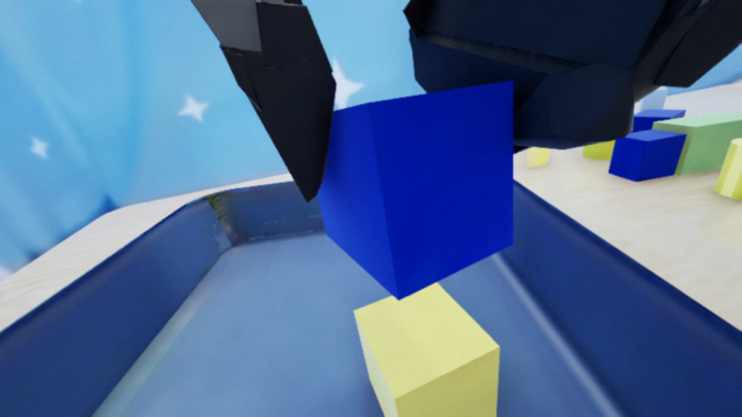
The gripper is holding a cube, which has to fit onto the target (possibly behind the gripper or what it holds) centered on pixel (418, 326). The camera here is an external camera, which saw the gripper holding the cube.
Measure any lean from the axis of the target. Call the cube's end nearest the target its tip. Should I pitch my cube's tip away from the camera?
Yes.
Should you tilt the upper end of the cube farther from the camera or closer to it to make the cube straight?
closer
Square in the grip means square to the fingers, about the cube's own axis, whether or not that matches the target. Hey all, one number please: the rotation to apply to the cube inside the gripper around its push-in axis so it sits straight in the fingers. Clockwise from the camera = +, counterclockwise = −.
7°
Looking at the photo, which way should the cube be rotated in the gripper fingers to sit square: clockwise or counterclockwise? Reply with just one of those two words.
clockwise
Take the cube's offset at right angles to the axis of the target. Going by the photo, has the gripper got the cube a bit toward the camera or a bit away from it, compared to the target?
A bit away from the camera, 1 mm.
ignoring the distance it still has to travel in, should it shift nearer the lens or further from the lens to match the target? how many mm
nearer the lens, 1 mm
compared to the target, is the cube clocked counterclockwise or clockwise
counterclockwise
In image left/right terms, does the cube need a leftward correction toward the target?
No
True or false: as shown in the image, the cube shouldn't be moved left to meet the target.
True
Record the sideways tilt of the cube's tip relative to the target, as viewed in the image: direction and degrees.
Right, 2°
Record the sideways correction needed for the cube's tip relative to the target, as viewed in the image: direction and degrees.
Left, 2°
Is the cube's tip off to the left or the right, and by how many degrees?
The right, 2°
